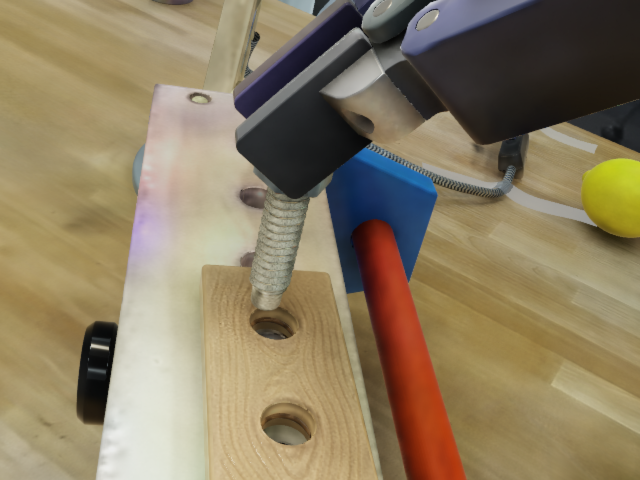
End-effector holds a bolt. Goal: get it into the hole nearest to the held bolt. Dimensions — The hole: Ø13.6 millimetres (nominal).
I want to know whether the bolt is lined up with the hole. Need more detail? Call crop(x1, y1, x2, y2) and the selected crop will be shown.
crop(130, 170, 360, 400)
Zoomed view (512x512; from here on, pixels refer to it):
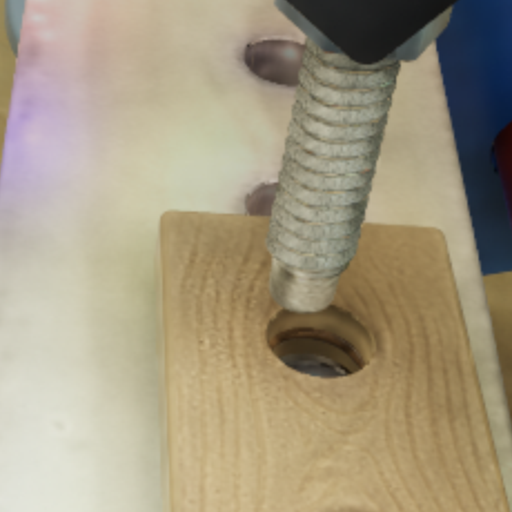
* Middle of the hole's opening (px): (320, 339)
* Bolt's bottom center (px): (300, 294)
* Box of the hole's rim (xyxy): [268, 304, 373, 376]
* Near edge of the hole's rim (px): (313, 375)
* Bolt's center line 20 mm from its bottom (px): (327, 168)
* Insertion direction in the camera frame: [-0.19, 0.80, 0.57]
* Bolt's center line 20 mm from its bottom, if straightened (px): (325, 169)
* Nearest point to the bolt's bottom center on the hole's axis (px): (326, 313)
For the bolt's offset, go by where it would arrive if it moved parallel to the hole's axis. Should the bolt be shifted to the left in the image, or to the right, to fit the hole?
It should be shifted to the right.
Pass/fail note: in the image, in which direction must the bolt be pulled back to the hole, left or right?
Right
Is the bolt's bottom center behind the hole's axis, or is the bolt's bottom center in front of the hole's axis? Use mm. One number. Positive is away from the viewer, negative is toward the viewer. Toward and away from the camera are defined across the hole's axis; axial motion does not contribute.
+2.6
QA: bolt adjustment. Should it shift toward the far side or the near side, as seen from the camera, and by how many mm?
Near side, 2.6 mm
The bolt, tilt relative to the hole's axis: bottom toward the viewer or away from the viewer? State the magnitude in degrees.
1° toward
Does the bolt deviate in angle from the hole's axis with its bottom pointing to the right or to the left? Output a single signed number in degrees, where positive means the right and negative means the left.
-1
